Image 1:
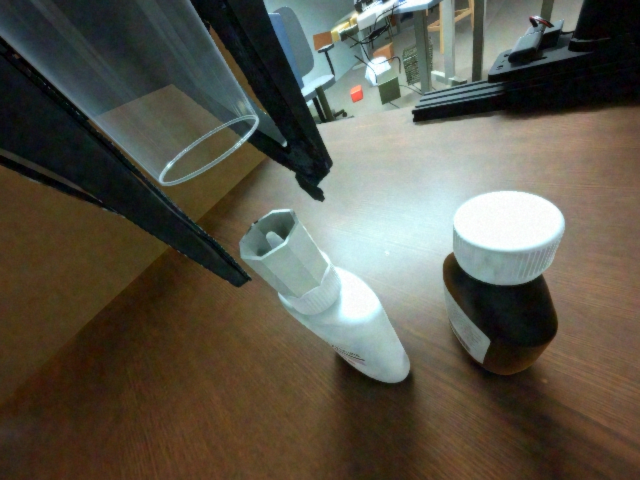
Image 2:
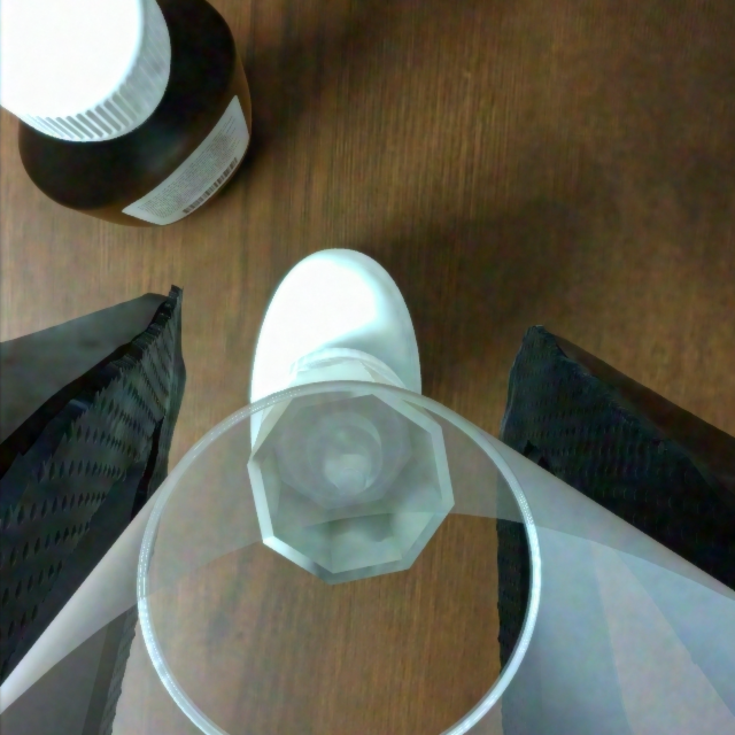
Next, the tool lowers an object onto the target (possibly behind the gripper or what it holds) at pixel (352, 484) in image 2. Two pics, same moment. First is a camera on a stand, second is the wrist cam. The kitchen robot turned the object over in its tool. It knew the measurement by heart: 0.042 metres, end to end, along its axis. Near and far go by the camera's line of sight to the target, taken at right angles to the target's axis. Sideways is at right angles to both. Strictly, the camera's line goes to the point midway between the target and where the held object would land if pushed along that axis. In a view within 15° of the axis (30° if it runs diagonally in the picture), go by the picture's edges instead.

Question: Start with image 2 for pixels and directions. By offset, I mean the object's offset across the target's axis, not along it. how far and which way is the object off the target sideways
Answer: 2 mm left
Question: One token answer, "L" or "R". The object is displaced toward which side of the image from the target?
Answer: L
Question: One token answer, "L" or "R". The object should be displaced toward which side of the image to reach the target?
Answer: R
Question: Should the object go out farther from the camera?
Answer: Yes
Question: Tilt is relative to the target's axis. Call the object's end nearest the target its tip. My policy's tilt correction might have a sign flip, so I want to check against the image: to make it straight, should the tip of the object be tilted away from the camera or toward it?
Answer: The tip should be tilted toward the camera.
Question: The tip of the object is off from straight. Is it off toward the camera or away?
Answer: away
